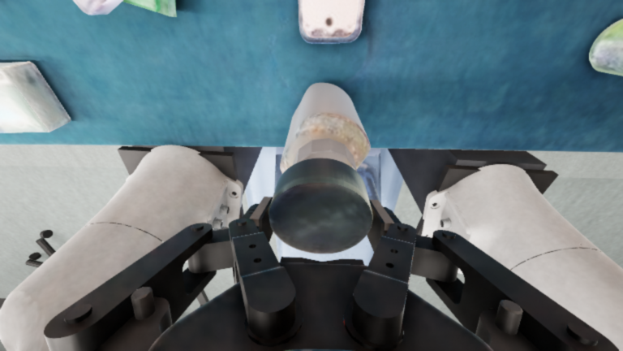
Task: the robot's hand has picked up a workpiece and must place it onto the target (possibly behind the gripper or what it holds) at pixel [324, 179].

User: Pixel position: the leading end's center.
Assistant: (320, 196)
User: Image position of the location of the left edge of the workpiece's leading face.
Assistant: (275, 196)
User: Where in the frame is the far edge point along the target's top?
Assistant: (325, 203)
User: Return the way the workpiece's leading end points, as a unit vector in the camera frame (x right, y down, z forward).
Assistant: [0.04, -0.58, 0.81]
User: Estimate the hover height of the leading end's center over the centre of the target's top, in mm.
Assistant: 35.5 mm
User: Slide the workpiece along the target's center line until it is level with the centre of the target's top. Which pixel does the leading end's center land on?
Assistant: (320, 167)
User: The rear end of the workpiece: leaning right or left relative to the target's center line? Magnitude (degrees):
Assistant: Left, 1 degree
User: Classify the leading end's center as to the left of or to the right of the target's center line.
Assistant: Left
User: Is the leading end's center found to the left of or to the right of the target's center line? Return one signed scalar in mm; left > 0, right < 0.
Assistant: 3.3
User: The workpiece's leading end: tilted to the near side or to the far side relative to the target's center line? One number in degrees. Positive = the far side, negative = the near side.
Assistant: -1
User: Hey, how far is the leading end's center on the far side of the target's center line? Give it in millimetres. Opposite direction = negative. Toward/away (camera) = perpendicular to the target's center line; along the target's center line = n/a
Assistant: -11.8
